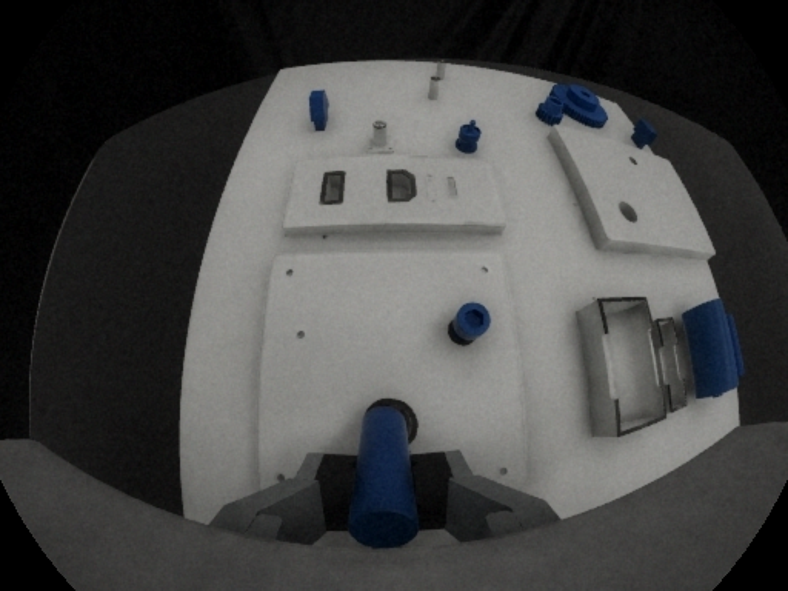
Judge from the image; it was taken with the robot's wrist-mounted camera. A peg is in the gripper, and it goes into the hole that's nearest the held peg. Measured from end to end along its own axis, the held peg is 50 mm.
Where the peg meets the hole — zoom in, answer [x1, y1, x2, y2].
[190, 261, 520, 591]
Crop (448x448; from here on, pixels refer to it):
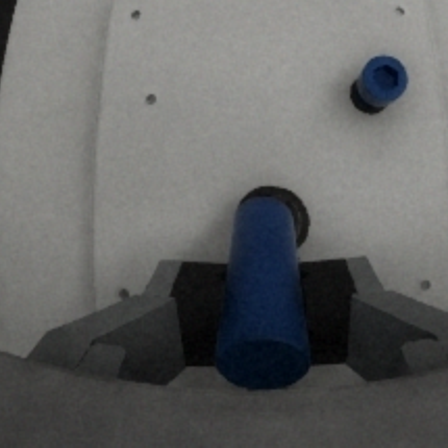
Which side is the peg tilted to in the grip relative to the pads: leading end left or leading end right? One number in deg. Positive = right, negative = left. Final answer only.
0
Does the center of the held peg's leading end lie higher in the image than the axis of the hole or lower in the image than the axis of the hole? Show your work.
Leading end at (262, 221), hole at (271, 223)
Gap along the axis ≈ 8.2 mm
Pushed straight in, it lands at (263, 219)
Its miss has a component of 3.5 px up in the image
Scale that way ≈ 3.38 px/mm
Offset = 3.5 / 3.38 = 1.0 mm
Answer: higher
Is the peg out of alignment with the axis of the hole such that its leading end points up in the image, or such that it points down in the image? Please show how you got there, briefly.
Leading end at (262, 221)
30 mm back along its center line: (262, 294)
If it were straight, that would be at (261, 229)
The difference has a component of 67.9 px down in the image
At about 4.74 px/mm, that's 67.9 / 4.74 = 14.3 mm
Its tail end leans asin(14.3 / 30) = 28° that way, so its leading end points up in the image
Answer: up
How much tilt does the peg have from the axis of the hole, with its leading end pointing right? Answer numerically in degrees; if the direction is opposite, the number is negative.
0
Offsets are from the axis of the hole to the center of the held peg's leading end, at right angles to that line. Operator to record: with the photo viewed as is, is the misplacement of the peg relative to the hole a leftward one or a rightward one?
Leftward
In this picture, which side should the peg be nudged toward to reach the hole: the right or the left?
It should be nudged toward the right.
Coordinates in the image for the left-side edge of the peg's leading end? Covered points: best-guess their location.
(232, 220)
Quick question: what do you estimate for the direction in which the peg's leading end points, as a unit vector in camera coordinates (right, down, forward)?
[-0.03, -0.12, 0.99]
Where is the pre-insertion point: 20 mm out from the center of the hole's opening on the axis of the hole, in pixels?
(272, 228)
